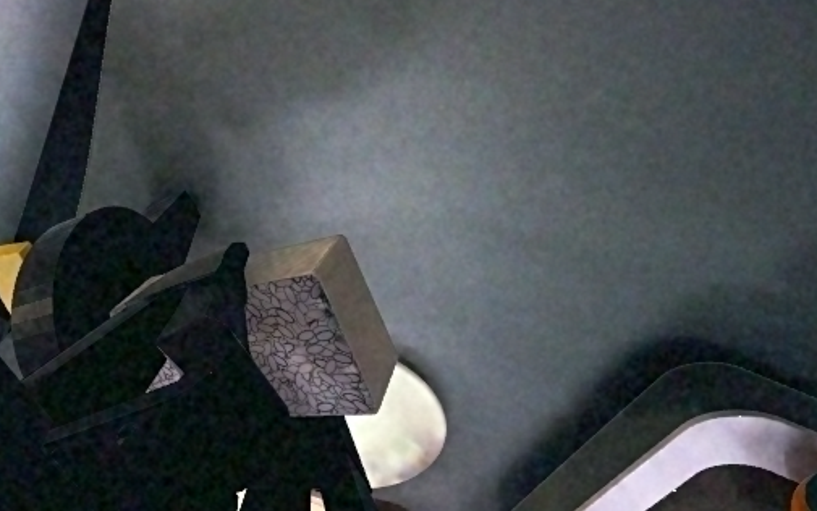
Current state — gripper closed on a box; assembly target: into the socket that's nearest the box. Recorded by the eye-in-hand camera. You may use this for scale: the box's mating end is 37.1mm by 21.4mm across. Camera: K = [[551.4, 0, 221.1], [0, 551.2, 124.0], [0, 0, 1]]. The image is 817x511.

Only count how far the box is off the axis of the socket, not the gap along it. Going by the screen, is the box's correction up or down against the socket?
The correction is up on the screen.
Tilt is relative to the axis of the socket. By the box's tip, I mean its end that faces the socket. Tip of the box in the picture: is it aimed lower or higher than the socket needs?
higher
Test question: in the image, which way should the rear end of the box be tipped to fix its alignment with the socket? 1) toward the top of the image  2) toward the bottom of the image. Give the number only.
1
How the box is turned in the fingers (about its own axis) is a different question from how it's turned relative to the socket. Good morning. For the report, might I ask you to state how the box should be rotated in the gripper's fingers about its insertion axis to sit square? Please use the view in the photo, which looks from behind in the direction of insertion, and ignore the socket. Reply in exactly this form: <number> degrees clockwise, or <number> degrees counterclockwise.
14 degrees counterclockwise
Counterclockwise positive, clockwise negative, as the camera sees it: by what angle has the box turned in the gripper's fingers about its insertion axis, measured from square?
-14°
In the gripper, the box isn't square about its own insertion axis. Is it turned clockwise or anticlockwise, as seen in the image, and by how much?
clockwise, 14°
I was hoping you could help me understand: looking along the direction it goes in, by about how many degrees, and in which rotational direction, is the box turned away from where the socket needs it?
14° clockwise
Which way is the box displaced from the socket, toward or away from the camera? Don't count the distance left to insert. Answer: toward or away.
toward
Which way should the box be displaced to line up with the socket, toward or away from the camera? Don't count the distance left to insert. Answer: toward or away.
away
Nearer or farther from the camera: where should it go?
farther
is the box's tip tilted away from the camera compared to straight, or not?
yes
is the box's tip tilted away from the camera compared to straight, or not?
yes
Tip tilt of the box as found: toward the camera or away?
As found, the tip is tilted 7° away from the camera.
